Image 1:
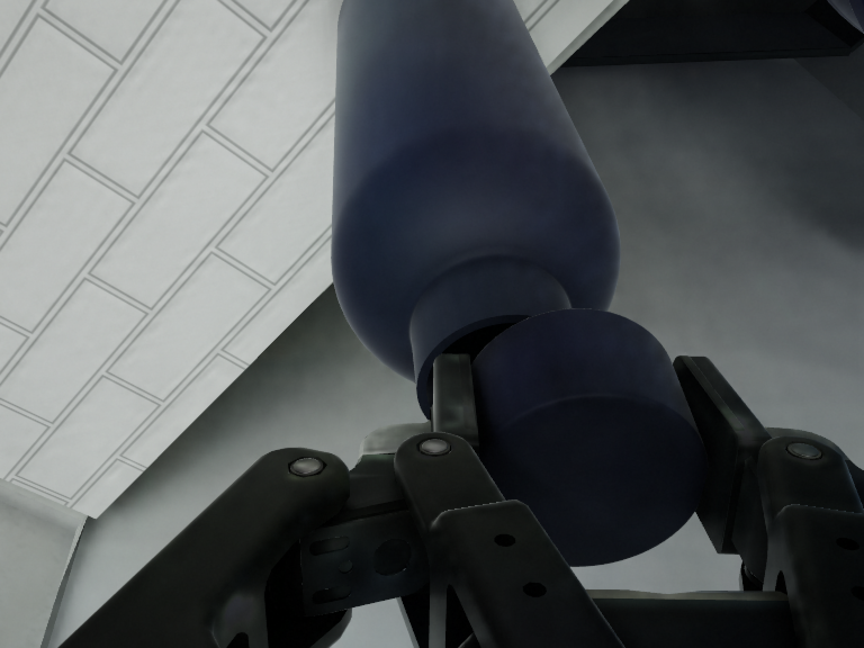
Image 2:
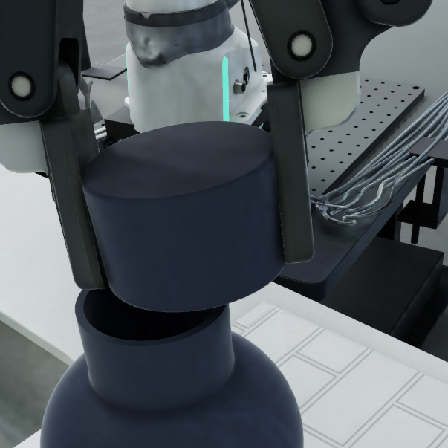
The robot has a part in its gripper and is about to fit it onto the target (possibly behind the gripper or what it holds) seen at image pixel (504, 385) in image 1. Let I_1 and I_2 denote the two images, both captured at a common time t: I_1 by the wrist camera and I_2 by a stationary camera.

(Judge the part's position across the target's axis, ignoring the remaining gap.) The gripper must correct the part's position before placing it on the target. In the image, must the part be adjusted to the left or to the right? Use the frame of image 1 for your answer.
To the left

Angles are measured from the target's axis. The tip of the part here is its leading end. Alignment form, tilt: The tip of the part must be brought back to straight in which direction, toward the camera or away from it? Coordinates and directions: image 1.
The tip must be brought back 5° toward the camera.

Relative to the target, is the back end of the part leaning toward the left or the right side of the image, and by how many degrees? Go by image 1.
Toward the left side, 3 degrees

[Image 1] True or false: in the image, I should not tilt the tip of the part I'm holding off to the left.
False

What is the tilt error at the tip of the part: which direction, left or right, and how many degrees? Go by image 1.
Right, 3°
